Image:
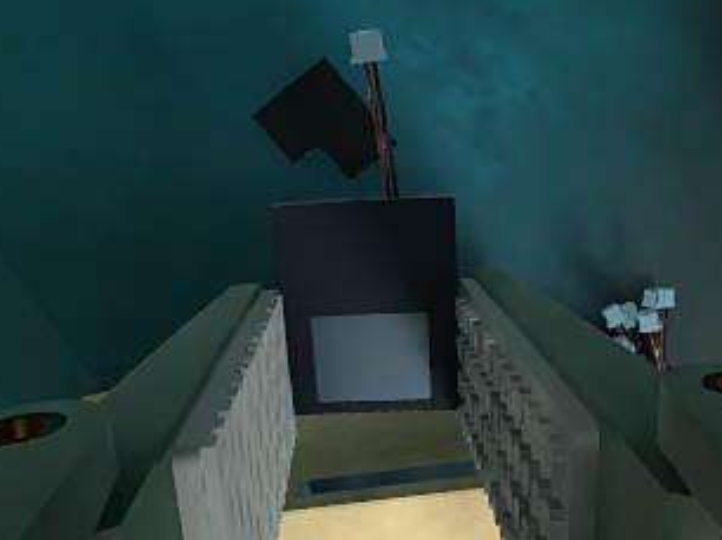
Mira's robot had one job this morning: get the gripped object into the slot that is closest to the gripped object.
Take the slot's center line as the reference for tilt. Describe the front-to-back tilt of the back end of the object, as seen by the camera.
Leaning toward the camera
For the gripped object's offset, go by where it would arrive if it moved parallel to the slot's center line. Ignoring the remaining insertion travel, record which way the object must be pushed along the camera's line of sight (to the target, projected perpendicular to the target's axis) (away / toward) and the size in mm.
Away, 2.9 mm
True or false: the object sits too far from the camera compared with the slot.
False
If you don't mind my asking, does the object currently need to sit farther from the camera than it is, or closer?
farther
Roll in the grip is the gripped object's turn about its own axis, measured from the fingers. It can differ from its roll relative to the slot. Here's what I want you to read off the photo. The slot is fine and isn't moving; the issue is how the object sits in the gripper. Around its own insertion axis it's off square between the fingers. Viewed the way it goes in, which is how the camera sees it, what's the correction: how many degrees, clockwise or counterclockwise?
5 degrees counterclockwise
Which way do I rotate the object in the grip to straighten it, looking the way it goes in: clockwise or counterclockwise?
counterclockwise
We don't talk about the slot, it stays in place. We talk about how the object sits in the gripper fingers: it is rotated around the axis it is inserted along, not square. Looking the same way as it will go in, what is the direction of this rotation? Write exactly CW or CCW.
CW
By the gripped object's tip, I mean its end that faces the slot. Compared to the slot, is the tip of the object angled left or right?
Left.
